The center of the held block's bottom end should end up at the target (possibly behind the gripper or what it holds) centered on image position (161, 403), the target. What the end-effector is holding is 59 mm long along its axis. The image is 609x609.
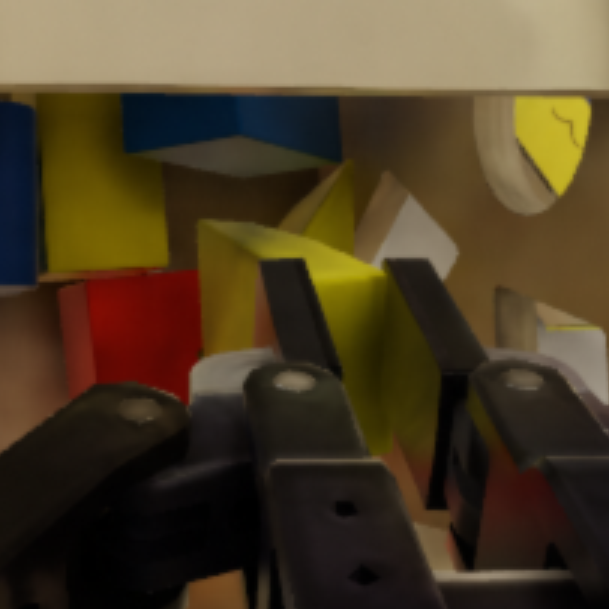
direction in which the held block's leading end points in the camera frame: [-0.24, -0.20, 0.95]
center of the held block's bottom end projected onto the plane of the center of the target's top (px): [185, 294]

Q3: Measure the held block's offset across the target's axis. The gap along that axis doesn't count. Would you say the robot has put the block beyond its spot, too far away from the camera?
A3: Yes

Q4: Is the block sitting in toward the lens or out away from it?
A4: out
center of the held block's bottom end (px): [230, 285]

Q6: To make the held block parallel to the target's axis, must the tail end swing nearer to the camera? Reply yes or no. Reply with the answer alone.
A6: no

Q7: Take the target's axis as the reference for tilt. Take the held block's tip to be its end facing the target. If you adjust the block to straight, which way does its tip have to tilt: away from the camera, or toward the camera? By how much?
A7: Toward the camera, 3 degrees

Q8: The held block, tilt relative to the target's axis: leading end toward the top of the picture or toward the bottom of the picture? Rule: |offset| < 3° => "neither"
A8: up

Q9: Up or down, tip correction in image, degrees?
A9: Down 16°
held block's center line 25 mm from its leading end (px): [273, 314]

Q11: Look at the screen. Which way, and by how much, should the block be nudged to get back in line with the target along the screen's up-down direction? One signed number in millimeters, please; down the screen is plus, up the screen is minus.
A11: +24.6 mm
